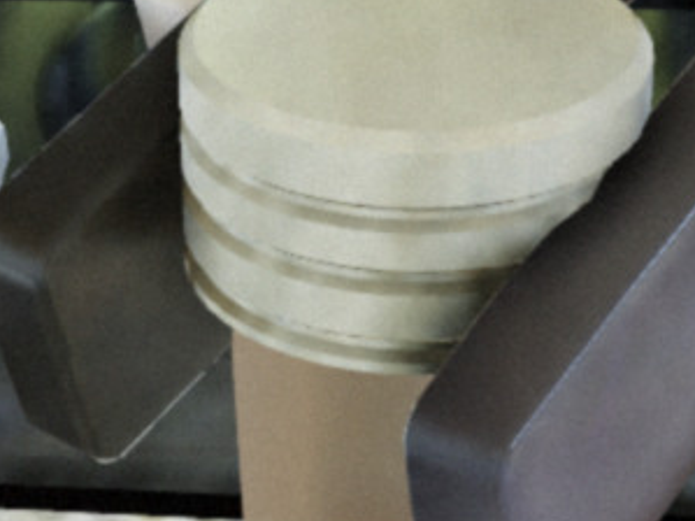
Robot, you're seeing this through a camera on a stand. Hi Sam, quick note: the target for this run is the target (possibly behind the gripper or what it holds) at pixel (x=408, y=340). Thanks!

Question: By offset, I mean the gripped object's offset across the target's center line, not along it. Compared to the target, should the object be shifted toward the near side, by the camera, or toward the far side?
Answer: Toward the near side, 0.7 mm.
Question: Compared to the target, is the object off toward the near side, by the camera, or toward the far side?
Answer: Toward the far side, 0.7 mm.
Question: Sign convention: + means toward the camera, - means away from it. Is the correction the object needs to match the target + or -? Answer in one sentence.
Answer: The correction is +.
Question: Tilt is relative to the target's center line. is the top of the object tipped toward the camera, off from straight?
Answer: no
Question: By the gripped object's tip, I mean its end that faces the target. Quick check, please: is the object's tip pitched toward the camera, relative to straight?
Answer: Yes
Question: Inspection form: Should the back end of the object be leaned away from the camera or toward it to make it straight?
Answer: The back end should be leaned 9° toward the camera.
